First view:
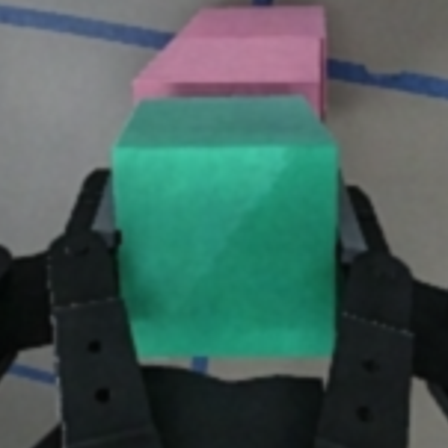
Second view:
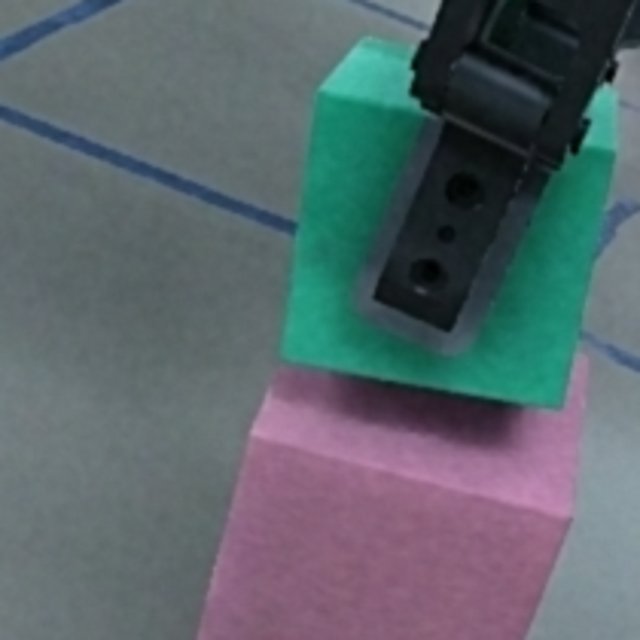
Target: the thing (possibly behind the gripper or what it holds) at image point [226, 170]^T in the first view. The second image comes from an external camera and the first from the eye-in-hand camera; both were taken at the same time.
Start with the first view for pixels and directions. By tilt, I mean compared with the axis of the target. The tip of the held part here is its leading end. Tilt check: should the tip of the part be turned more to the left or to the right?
right

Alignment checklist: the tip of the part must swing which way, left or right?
right

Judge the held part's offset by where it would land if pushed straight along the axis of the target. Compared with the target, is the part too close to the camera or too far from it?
Too close

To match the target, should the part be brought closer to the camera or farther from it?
Farther

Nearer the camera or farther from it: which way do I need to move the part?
Farther from it.

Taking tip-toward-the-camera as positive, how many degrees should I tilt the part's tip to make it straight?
9 degrees

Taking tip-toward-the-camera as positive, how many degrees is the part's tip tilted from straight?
-9 degrees

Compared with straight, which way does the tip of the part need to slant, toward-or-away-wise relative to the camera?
Toward the camera
